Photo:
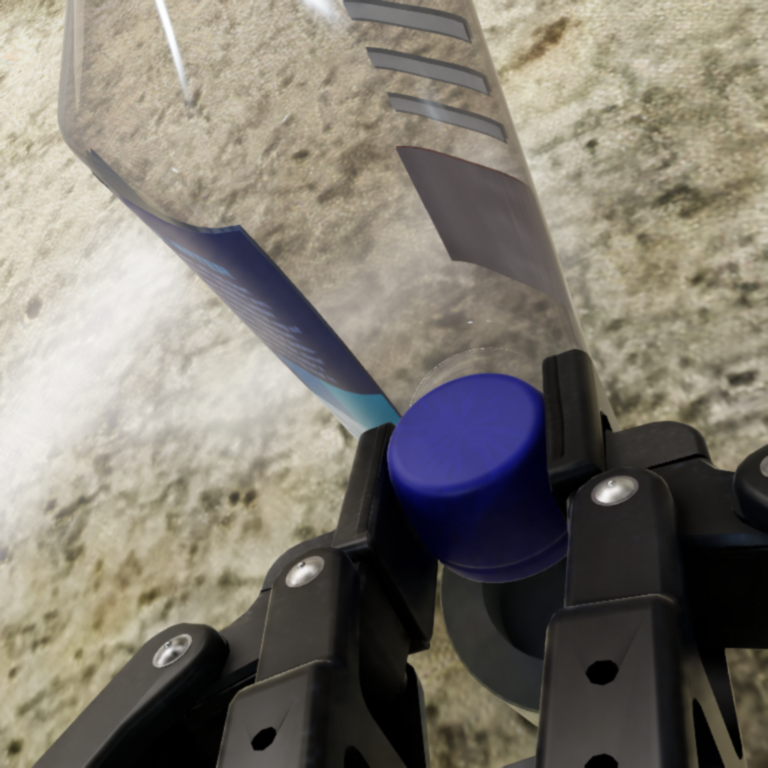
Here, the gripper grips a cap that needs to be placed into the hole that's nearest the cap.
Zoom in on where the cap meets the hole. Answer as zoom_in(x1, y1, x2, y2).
zoom_in(280, 328, 720, 768)
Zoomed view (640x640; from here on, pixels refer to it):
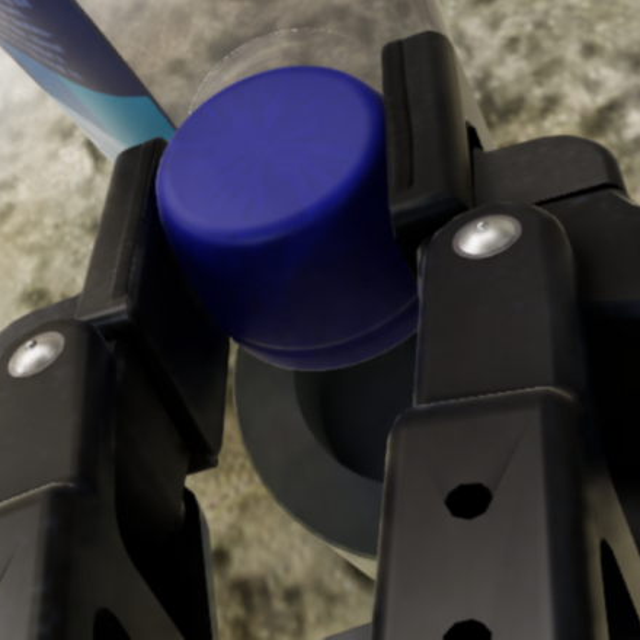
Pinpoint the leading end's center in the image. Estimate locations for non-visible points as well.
[336, 268]
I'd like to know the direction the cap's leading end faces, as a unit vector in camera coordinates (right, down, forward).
[0.41, 0.71, 0.58]
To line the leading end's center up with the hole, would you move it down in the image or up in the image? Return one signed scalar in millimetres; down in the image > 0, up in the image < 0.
1.5
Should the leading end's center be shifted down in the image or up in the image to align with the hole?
down
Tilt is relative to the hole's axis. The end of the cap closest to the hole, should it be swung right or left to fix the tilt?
It should be swung left.
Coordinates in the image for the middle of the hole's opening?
[405, 367]
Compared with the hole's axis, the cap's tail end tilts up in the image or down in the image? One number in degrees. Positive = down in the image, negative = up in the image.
-15.6
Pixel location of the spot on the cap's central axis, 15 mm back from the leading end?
[294, 186]
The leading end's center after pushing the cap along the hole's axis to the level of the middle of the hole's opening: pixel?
[397, 358]
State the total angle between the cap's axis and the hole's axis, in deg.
15.7
